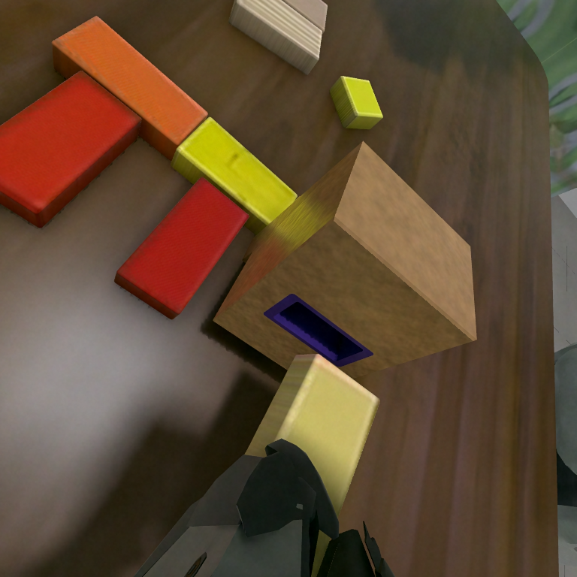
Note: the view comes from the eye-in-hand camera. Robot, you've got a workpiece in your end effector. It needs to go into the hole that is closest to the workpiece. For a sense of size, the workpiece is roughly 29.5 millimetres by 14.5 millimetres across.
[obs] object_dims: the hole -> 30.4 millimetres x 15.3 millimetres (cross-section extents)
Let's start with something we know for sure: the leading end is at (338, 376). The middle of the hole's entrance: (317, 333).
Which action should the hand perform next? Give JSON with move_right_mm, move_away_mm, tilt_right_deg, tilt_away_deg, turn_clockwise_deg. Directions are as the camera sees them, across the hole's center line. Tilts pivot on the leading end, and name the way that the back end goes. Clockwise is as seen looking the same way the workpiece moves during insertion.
{"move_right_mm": -10.5, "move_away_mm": -6.5, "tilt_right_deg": 9, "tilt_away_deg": -13, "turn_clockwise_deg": -1}

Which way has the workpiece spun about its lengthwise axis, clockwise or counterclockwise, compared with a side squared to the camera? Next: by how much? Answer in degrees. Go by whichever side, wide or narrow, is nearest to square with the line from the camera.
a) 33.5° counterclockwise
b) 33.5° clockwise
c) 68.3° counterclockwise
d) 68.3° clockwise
b

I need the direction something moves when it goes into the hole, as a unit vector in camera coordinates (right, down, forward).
[0.30, -0.71, 0.64]

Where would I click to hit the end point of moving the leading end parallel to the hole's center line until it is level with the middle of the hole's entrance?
(343, 352)

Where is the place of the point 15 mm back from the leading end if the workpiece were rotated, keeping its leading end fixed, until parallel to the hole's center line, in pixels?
(328, 418)
